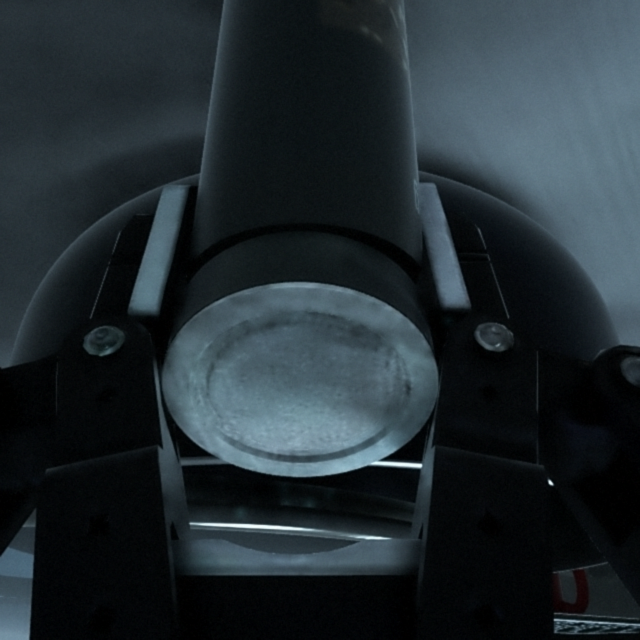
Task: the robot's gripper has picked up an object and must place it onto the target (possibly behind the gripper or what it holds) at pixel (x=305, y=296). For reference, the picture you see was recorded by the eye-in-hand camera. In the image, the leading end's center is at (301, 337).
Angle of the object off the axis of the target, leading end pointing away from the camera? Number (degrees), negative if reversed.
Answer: 21
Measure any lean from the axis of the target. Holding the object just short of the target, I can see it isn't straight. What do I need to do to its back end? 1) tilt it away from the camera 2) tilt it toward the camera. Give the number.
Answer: 1
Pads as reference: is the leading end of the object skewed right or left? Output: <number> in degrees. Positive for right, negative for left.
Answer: 1
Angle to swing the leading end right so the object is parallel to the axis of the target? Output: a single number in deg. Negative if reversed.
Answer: 0
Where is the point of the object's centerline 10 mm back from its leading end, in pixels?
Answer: (300, 381)
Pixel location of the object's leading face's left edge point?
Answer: (175, 332)
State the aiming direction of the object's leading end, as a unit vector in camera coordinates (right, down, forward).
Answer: [0.00, -0.65, 0.76]
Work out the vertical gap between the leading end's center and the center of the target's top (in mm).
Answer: 7.9 mm
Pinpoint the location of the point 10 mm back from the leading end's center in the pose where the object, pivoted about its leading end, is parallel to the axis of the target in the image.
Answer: (299, 394)
